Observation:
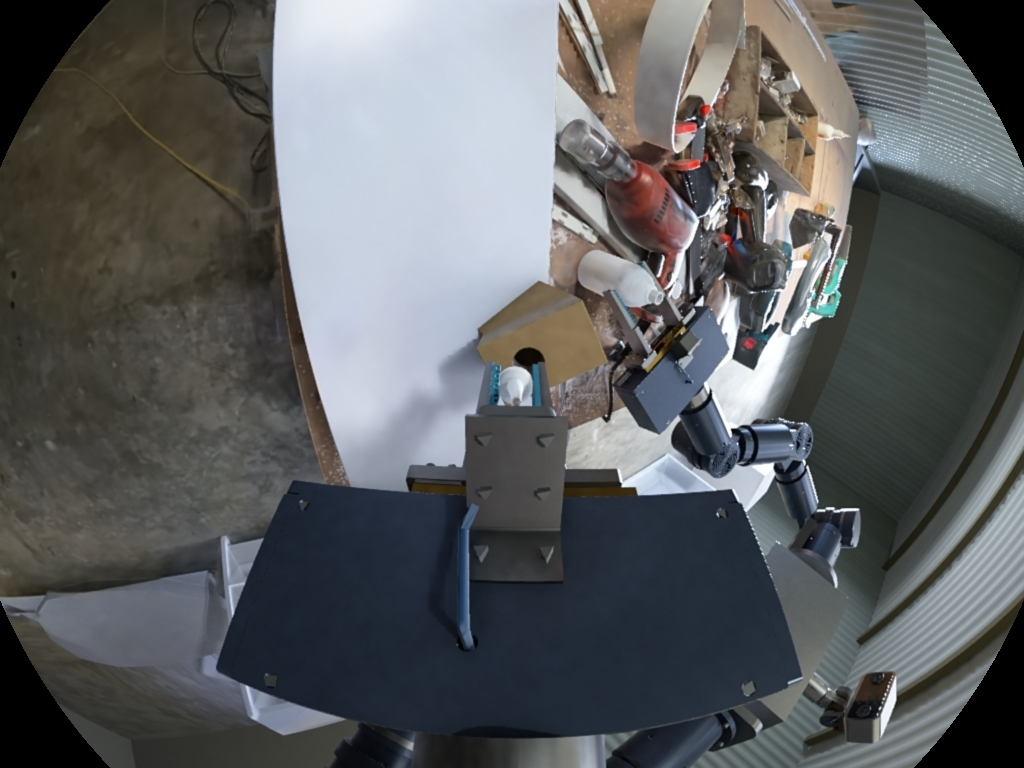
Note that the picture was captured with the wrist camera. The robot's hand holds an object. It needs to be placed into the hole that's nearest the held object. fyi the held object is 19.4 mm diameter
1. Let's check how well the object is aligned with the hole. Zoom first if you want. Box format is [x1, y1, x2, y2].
[440, 320, 590, 470]
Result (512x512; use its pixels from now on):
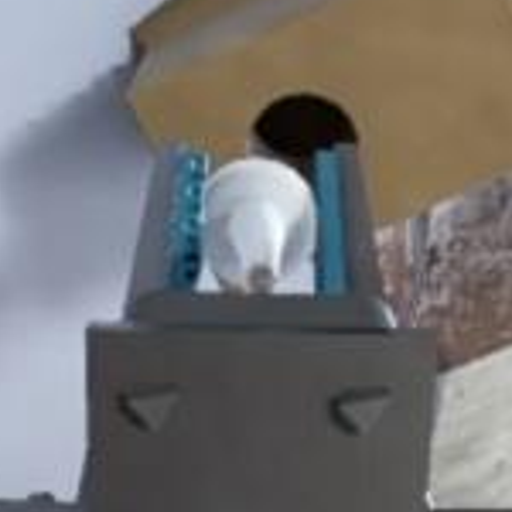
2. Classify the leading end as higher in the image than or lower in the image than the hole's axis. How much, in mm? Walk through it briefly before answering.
Leading end at [255, 217], hole at [303, 148]
Gap along the axis ≈ 33.1 mm
Pushed straight in, it lands at [256, 165]
Its miss has a component of 17.6 px down in the image
Scale that way ≈ 5.19 px/mm
Offset = 17.6 / 5.19 = 3.4 mm
Answer: 3.4 mm lower
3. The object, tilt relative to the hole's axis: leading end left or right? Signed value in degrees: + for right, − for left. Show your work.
Leading end at [255, 217]
50 mm back along its center line: [259, 256]
If it were straight, that would be at [253, 335]
The difference has a component of 6.2 px right
At about 7.97 px/mm, that's 6.2 / 7.97 = 0.8 mm
Its rear end leans asin(0.8 / 50) = 1° that way, so its leading end points left
Answer: -1
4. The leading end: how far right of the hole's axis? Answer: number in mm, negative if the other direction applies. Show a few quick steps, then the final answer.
Leading end at [255, 217], hole at [303, 148]
Gap along the axis ≈ 33.1 mm
Pushed straight in, it lands at [256, 165]
Its miss has a component of 46.2 px left
Scale that way ≈ 5.36 px/mm
Offset = 46.2 / 5.36 = 8.6 mm
Answer: -8.6
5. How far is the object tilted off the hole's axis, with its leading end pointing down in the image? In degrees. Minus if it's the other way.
12
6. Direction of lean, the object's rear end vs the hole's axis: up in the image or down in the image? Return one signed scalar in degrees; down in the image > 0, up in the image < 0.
-12
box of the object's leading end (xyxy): [195, 158, 315, 277]
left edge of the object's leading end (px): [195, 217]
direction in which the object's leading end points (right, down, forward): [0.00, -0.10, 1.00]
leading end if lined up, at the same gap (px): [308, 198]
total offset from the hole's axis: 9.3 mm
